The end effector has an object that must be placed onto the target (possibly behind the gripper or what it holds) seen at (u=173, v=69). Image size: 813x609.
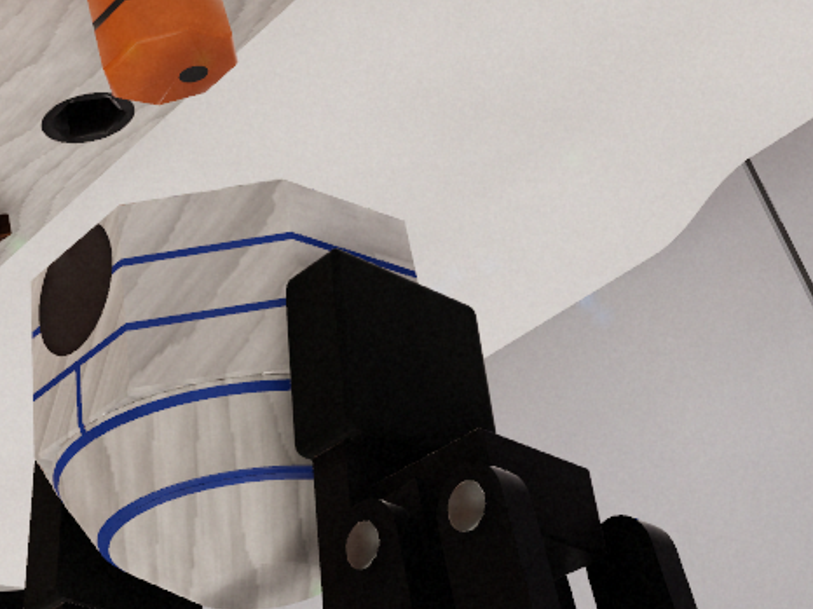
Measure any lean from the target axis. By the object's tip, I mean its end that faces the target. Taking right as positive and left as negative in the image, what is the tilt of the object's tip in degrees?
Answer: 7°

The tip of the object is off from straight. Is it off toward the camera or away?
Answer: away

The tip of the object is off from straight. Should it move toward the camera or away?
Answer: toward

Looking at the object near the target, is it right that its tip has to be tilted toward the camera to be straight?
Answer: Yes

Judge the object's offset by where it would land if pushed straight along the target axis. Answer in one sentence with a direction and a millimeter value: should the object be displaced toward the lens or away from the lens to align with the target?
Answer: It should be displaced 2 mm toward the lens.

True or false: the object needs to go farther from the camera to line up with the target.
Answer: False
